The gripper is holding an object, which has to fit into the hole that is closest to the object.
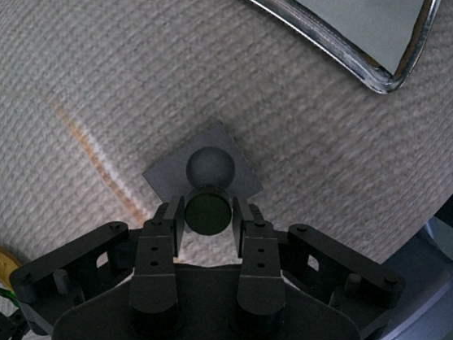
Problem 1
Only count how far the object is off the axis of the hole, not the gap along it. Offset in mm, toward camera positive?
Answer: -19.6 mm

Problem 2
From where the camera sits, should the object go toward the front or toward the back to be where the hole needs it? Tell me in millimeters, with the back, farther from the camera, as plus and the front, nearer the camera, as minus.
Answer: -19.6 mm

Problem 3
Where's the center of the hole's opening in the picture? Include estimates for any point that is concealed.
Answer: (210, 170)

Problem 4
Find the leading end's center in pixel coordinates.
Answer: (208, 204)

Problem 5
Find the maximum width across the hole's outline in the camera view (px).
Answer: 50 px

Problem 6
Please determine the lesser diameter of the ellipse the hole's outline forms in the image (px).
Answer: 47 px

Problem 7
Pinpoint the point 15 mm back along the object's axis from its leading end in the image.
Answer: (208, 214)

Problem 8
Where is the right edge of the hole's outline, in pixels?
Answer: (235, 171)

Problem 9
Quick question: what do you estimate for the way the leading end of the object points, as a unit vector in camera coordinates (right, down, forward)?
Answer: [0.02, -0.20, 0.98]

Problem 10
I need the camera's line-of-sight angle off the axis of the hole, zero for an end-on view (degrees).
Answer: 17 deg

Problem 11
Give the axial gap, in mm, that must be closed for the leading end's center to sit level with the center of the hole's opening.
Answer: Can't tell exactly at this size: about 6 to 26 mm. A closer look would help.

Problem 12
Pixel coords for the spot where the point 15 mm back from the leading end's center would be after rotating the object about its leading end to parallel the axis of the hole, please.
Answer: (207, 214)

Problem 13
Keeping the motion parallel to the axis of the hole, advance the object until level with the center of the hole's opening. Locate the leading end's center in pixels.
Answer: (208, 195)
